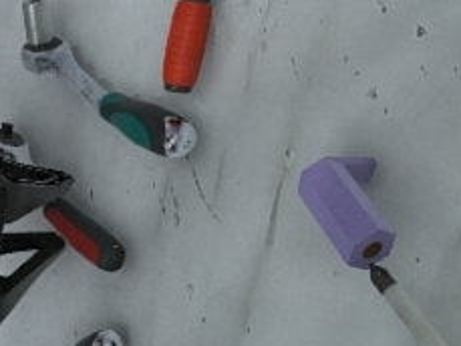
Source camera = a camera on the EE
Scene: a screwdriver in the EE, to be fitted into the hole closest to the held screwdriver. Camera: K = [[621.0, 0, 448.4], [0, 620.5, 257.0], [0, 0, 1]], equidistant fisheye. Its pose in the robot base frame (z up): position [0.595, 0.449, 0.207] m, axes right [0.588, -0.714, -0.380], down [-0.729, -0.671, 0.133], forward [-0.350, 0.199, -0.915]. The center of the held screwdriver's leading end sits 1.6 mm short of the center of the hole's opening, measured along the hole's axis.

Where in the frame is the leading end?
(370, 264)
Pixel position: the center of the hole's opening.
(372, 250)
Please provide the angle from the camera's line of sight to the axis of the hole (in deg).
57
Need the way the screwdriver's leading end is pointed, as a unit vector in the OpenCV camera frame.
[-0.59, -0.67, 0.45]
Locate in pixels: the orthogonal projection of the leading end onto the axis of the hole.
(374, 253)
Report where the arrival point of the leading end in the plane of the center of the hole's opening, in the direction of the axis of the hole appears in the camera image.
(367, 260)
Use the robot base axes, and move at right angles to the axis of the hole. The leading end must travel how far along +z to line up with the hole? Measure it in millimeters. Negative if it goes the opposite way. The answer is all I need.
+1.2
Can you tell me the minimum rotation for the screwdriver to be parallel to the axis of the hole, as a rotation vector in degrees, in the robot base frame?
[-2, 0, -1]
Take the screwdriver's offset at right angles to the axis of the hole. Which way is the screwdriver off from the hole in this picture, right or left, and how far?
Left, 3.1 mm
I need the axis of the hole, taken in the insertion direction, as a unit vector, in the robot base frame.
[0.00, 0.95, -0.31]
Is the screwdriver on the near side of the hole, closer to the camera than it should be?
No
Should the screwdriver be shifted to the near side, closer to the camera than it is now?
Yes
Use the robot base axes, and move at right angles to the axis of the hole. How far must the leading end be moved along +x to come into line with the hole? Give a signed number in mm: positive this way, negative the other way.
+4.3
